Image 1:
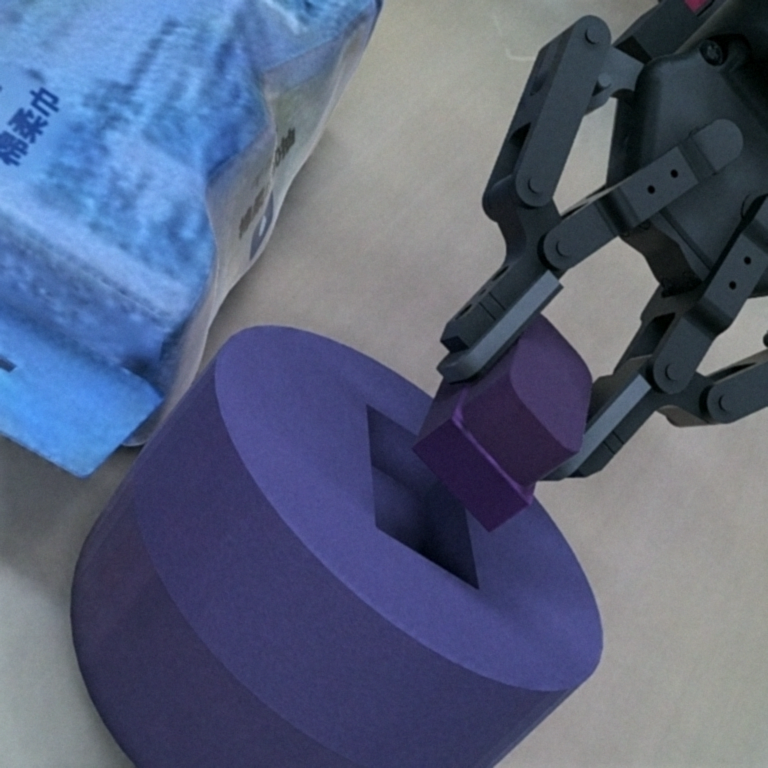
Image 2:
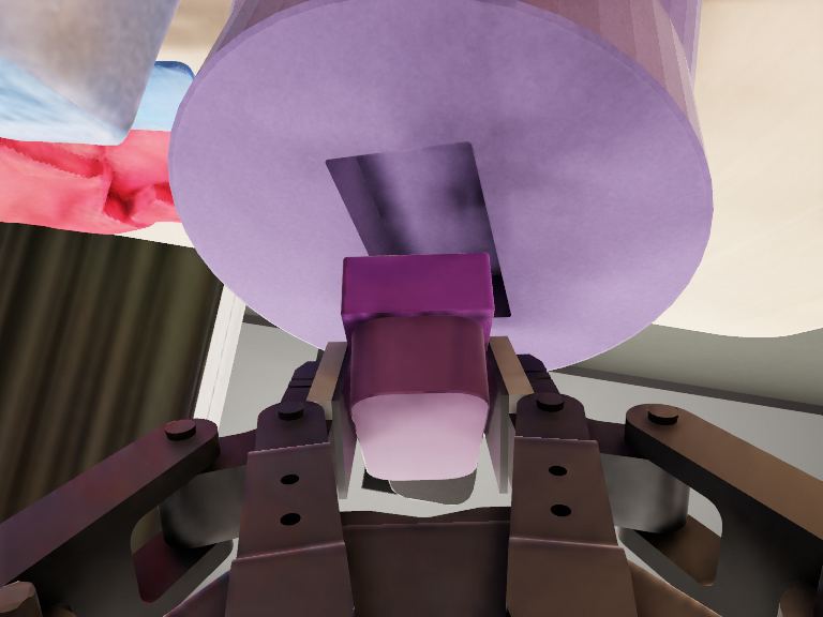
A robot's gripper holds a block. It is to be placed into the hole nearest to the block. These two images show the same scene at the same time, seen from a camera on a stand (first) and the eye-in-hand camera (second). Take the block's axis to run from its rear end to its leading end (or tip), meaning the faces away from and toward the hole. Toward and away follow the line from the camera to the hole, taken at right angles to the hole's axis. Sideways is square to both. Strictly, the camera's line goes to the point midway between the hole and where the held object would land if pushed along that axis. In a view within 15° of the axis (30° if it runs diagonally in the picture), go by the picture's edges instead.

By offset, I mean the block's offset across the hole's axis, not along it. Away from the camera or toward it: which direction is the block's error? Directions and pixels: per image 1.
Toward the camera.

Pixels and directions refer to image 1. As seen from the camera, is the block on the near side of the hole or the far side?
near

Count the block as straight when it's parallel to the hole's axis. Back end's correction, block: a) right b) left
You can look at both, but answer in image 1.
b

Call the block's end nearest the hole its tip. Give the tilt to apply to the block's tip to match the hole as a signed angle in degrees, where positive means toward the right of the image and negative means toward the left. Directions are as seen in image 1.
+10°

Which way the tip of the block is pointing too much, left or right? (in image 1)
It points too much to the left.

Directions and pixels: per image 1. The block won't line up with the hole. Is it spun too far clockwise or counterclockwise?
It's spun 14° too far clockwise.

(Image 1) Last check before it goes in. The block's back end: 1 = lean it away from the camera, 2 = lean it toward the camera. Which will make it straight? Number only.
1
